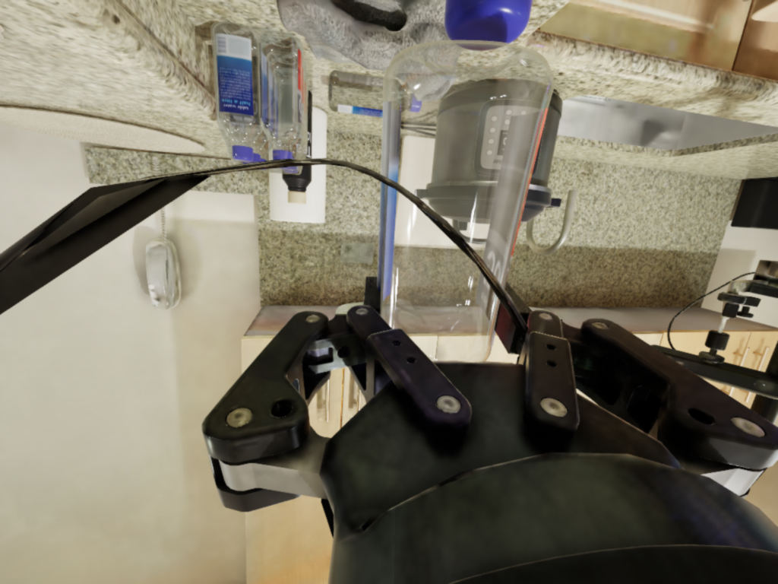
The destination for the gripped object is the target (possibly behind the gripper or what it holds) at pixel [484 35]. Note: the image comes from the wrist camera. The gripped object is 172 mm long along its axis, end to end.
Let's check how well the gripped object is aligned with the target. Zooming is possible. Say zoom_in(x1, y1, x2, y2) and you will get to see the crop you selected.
zoom_in(260, 0, 600, 340)
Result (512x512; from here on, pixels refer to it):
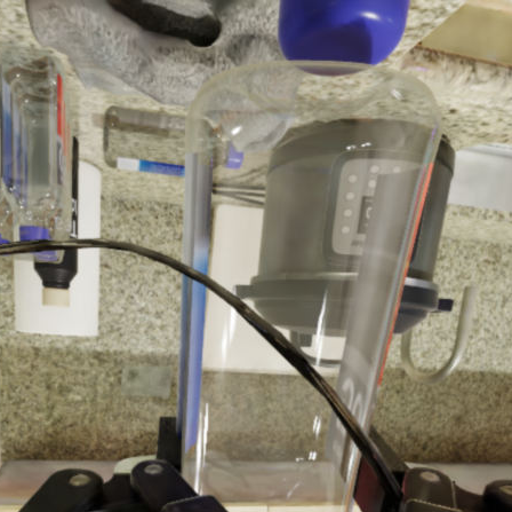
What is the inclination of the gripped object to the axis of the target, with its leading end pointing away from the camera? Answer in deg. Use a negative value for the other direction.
-13
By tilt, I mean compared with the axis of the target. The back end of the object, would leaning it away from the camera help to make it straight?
No
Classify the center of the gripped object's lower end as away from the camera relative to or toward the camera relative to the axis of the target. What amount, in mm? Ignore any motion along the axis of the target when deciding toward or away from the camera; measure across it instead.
0.6 mm away
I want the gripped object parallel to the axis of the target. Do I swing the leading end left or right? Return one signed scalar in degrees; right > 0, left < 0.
-1
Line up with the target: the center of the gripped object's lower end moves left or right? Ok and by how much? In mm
5.7 mm right
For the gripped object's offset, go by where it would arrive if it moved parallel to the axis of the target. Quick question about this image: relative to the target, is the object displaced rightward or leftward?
It's displaced leftward.
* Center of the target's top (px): [337, 52]
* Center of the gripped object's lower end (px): [310, 83]
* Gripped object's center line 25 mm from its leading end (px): [296, 193]
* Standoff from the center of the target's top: 6.4 mm
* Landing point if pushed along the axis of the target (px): [314, 54]
